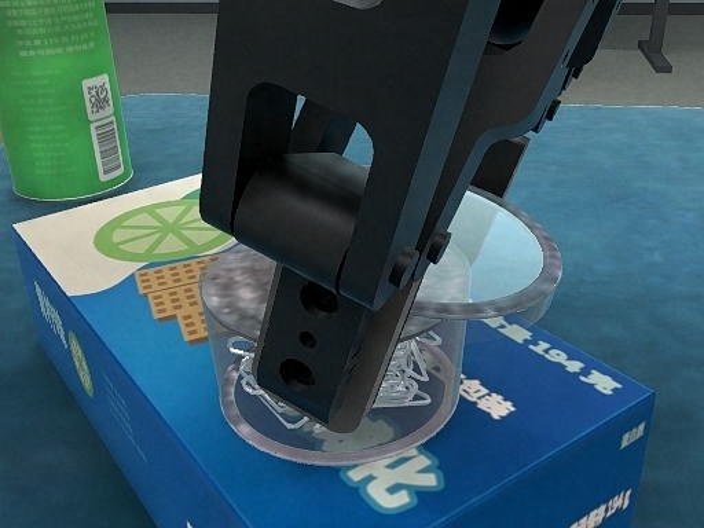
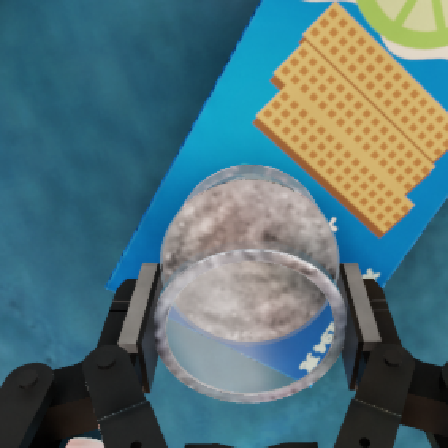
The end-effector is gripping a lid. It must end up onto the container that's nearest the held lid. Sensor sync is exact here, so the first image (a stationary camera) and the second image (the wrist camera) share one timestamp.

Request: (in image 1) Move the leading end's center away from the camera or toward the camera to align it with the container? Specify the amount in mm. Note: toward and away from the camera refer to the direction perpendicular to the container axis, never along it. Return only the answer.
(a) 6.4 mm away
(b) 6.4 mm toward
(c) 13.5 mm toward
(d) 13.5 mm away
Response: a
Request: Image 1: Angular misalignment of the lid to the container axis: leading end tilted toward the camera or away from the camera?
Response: away
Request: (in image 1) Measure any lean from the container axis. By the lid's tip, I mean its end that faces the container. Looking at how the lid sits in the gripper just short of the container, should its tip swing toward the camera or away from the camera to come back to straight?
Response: Its tip should swing 3.3° toward the camera.
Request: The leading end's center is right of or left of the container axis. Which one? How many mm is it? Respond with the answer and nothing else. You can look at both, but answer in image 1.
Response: right, 14.8 mm
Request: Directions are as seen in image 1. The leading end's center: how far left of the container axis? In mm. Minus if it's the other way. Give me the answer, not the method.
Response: -14.8
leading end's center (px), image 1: (405, 254)
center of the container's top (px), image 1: (335, 275)
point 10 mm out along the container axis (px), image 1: (333, 233)
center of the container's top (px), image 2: (250, 265)
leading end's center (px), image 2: (250, 321)
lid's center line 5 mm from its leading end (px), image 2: (251, 331)
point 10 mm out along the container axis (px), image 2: (250, 277)
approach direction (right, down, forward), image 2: [-0.04, -0.31, 0.95]
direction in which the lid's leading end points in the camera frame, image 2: [-0.06, -0.48, 0.88]
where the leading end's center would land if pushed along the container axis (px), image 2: (250, 309)
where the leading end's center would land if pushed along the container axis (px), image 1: (405, 288)
